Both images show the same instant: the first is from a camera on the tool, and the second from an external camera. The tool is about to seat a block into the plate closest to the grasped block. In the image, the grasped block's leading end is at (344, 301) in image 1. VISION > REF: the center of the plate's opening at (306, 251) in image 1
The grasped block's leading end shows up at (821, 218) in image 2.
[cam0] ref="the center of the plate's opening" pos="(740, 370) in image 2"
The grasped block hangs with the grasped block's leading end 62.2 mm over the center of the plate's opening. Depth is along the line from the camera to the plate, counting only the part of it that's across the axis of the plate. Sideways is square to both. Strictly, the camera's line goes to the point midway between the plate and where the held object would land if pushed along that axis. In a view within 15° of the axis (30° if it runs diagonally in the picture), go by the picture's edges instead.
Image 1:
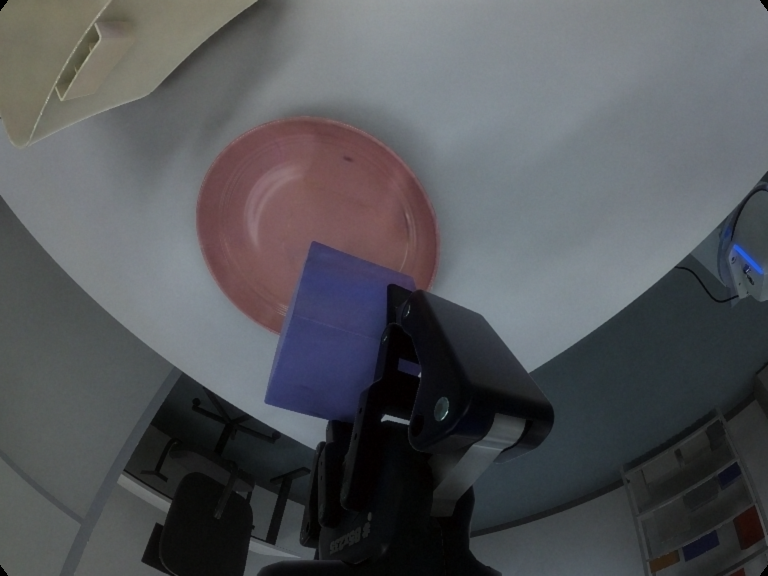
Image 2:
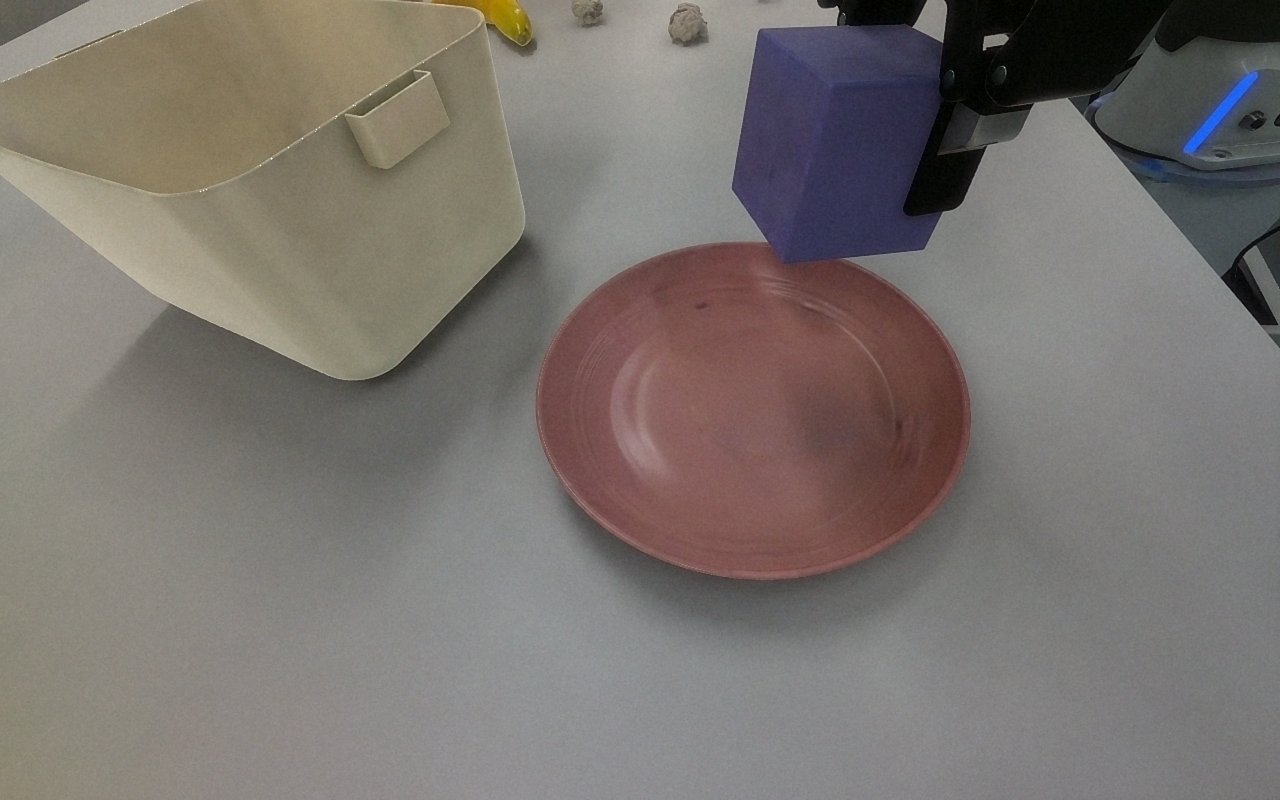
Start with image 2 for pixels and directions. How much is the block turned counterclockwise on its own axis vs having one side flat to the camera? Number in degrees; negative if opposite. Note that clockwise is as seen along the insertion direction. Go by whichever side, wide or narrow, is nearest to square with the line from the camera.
+32

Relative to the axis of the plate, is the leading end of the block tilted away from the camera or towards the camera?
towards

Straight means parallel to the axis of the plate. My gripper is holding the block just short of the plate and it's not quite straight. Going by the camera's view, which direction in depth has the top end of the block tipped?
Away from the camera

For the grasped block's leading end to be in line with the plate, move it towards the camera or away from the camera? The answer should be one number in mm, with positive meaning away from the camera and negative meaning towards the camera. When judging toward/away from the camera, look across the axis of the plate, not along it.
-34.3

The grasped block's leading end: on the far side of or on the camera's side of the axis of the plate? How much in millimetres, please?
34.3 mm to the far side
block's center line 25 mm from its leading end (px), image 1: (342, 330)
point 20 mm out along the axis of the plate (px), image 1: (297, 264)
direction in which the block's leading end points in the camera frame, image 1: [-0.06, -0.56, 0.83]
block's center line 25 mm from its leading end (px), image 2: (839, 156)
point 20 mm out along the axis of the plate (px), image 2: (742, 341)
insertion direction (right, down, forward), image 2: [0.10, 0.60, 0.80]
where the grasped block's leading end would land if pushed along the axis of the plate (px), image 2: (800, 324)
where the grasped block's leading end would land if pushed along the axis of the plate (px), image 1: (361, 250)

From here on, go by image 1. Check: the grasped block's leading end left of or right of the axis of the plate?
right

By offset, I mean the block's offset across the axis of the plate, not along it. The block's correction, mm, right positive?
-36.8 mm

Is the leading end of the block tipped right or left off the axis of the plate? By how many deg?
8° left

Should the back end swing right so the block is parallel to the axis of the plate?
no
